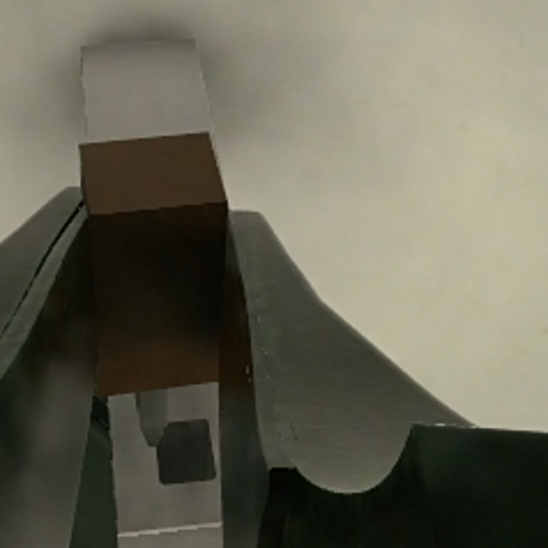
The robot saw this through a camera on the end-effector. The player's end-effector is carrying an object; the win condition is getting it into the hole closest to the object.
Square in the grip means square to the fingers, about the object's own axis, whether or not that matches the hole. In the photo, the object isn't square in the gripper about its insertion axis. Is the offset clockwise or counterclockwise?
Counterclockwise

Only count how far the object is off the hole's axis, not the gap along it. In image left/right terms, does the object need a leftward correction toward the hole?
No

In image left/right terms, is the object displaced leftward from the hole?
Yes

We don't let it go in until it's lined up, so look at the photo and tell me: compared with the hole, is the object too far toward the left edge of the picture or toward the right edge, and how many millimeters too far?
Toward the left edge, 5 mm
